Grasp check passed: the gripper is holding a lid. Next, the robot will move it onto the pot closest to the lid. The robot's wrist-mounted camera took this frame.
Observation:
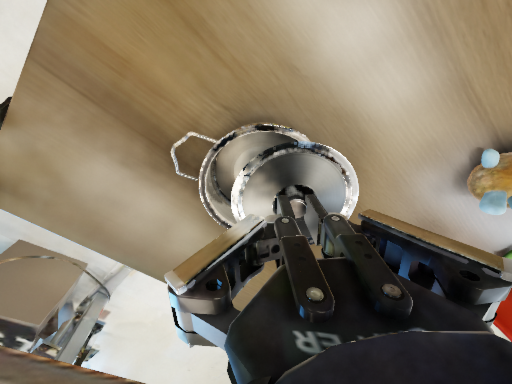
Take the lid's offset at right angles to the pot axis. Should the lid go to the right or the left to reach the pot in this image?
The left
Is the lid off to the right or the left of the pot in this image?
The right
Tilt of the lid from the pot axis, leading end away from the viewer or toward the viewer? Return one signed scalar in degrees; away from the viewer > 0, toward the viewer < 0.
0
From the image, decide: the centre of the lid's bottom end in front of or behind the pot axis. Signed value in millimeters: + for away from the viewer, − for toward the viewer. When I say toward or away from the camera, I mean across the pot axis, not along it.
15.0
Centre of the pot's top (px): (263, 189)
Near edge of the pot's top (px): (245, 126)
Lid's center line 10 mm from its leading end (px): (296, 208)
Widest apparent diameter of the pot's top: 131 px
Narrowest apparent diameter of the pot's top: 113 px
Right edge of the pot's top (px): (328, 172)
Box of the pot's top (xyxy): [198, 124, 327, 237]
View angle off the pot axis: 30°
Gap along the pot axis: 4.2 mm
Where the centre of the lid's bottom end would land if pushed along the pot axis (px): (292, 198)
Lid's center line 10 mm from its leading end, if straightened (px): (296, 208)
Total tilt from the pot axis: 1°
